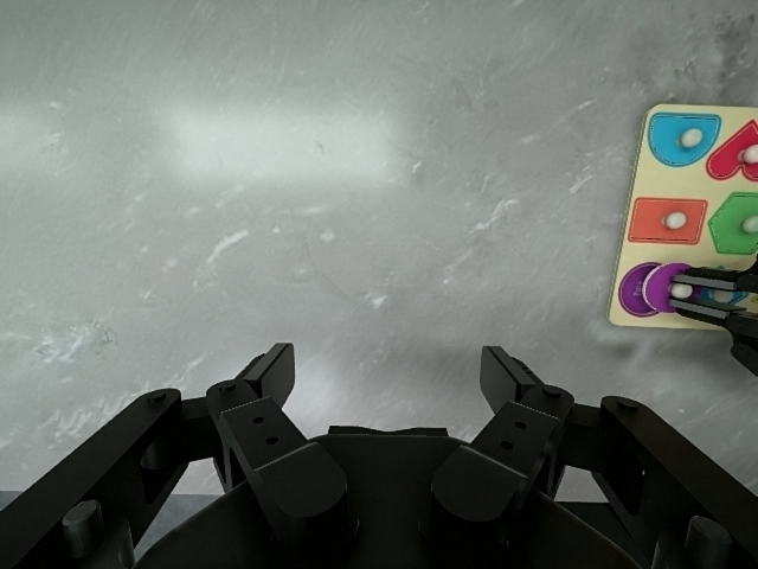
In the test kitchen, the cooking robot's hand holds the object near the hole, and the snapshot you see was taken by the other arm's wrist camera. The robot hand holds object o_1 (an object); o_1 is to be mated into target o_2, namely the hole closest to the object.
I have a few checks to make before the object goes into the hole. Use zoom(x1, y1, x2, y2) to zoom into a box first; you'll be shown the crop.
zoom(600, 220, 750, 370)
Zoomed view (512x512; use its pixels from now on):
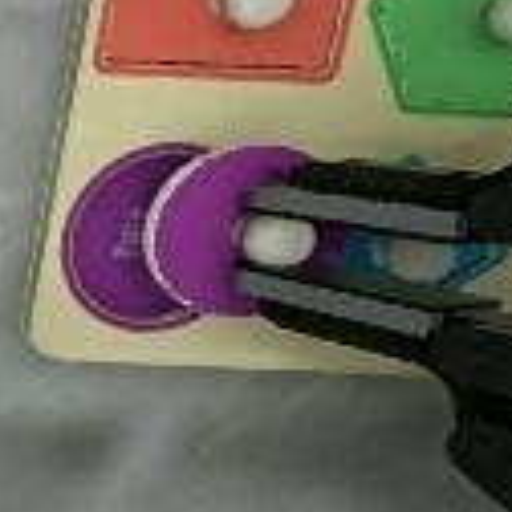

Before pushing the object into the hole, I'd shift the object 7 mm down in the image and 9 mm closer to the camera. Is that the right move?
Not yet. Tilt the object's rear end 6° farther from the camera, pivoting on its leading end. Then make that move, and slide it straight in.

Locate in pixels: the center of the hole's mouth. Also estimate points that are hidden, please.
[160, 238]

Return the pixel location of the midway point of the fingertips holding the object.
[301, 240]

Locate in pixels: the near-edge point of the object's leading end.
[150, 208]

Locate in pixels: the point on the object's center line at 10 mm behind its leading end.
[274, 238]

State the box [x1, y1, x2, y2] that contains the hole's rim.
[72, 155, 248, 321]

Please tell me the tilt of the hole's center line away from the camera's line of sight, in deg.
41

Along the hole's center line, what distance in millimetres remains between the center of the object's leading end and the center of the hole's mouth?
10 mm

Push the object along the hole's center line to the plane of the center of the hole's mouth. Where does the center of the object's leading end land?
[203, 221]

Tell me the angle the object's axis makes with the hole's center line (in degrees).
6
